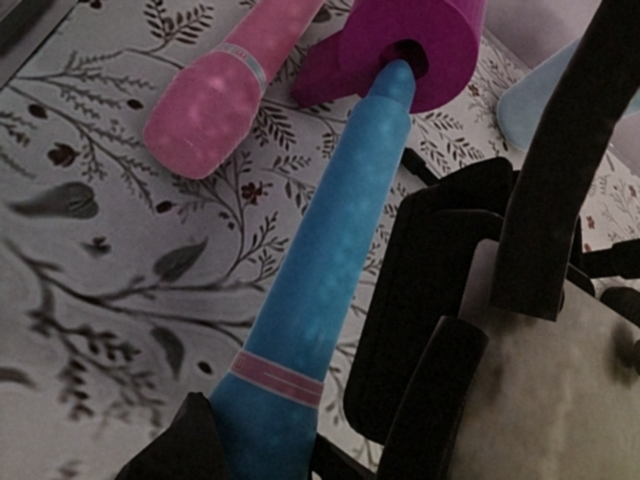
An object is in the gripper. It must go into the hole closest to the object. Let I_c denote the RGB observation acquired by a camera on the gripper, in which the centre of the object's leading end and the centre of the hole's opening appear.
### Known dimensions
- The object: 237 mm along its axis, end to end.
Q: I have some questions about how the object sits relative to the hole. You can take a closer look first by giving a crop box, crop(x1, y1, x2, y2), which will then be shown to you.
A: crop(320, 10, 500, 190)
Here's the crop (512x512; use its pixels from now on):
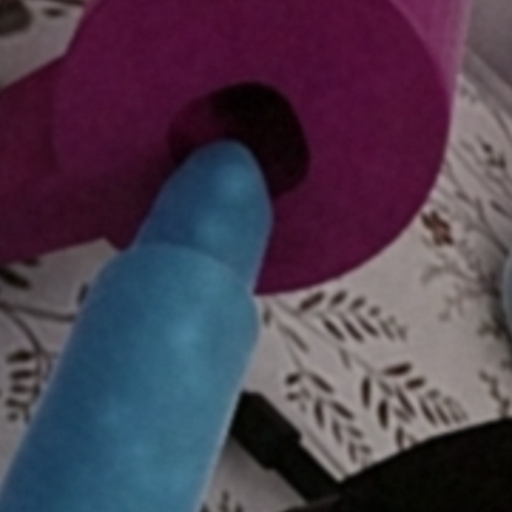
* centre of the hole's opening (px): (237, 150)
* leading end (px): (228, 178)
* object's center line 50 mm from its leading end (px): (150, 371)
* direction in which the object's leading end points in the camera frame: [0.36, -0.86, 0.35]
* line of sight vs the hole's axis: 38.3°
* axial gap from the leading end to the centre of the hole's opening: 4.5 mm
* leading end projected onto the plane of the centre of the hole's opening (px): (233, 162)
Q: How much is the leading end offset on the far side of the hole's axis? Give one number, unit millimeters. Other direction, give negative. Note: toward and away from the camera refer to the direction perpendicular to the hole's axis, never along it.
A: 2.9
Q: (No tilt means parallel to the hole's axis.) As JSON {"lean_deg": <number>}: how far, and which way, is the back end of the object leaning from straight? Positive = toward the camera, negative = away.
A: {"lean_deg": -1.6}
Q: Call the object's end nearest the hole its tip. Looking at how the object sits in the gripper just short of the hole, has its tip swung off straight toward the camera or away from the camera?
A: Its tip has swung 1.6° toward the camera.
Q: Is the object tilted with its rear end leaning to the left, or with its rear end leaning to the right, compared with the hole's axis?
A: left
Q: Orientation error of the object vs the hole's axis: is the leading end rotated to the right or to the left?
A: right
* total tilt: 4.7°
